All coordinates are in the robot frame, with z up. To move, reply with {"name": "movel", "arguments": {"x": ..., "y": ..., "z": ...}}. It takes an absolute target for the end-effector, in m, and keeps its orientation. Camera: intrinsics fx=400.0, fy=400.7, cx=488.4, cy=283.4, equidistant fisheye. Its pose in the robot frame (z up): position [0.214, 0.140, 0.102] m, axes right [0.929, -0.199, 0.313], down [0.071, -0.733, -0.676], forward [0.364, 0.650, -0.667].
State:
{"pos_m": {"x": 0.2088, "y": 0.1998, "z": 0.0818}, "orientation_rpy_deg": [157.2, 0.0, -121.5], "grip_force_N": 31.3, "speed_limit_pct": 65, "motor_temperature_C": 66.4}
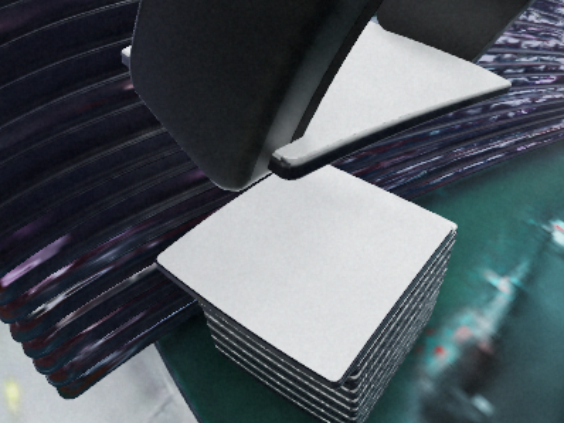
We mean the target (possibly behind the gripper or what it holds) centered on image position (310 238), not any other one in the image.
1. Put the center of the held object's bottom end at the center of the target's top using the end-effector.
{"name": "movel", "arguments": {"x": 0.2099, "y": 0.1995, "z": 0.0466}}

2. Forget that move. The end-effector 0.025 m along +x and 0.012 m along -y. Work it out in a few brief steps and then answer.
Now at {"x": 0.2088, "y": 0.1998, "z": 0.0818}
Move by {"x": 0.0250, "y": -0.0120, "z": 0.0000}
x: 0.2088 + 0.0250 = 0.2338
y: 0.1998 - 0.0120 = 0.1878
z: 0.0818 + 0.0000 = 0.0818
=> {"name": "movel", "arguments": {"x": 0.2338, "y": 0.1878, "z": 0.0818}}

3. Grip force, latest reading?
31.3 N
